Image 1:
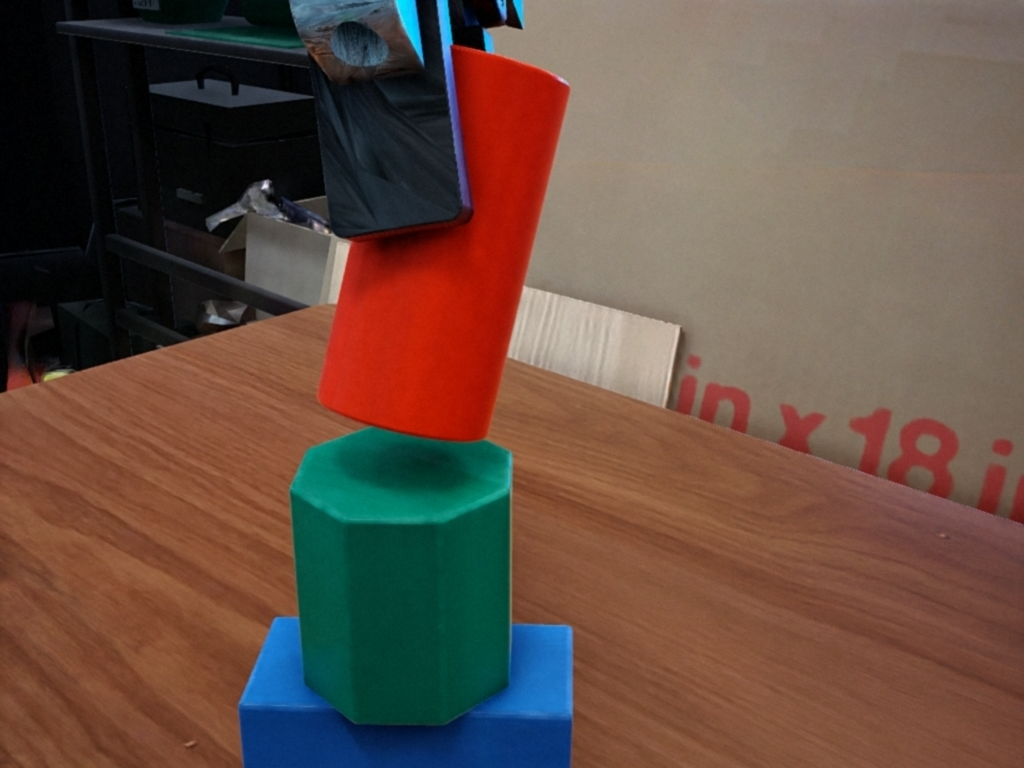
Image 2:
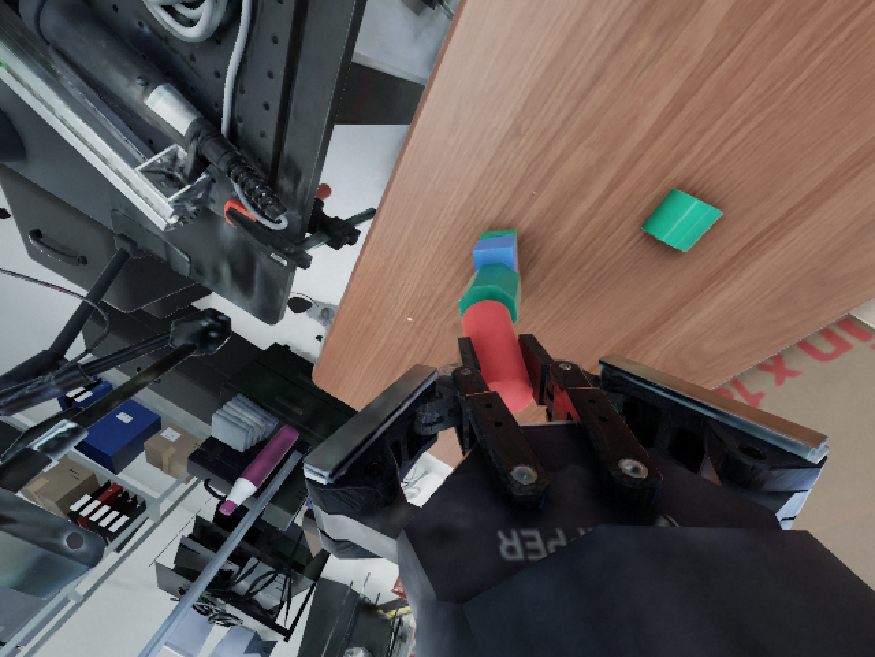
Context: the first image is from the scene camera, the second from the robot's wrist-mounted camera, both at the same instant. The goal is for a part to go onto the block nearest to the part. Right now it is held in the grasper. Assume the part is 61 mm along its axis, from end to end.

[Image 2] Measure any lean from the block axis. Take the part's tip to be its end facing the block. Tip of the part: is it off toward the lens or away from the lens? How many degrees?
Toward the lens, 7°

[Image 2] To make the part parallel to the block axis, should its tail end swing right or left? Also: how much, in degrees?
left, 18°

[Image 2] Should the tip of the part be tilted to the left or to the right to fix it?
The tip should be tilted to the right.
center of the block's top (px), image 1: (403, 467)
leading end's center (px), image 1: (402, 418)
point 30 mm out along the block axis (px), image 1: (397, 301)
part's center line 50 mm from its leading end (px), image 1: (469, 128)
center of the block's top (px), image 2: (487, 311)
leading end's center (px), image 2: (485, 318)
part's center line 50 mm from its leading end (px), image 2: (499, 381)
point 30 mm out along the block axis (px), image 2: (480, 336)
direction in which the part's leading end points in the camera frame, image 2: [-0.03, -0.67, 0.74]
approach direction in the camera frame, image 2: [0.27, -0.52, 0.81]
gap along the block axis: 9.1 mm
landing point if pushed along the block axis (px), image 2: (487, 311)
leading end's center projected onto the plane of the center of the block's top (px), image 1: (403, 466)

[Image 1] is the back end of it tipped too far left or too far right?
right

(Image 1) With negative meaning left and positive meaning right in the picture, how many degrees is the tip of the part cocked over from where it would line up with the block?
-15°
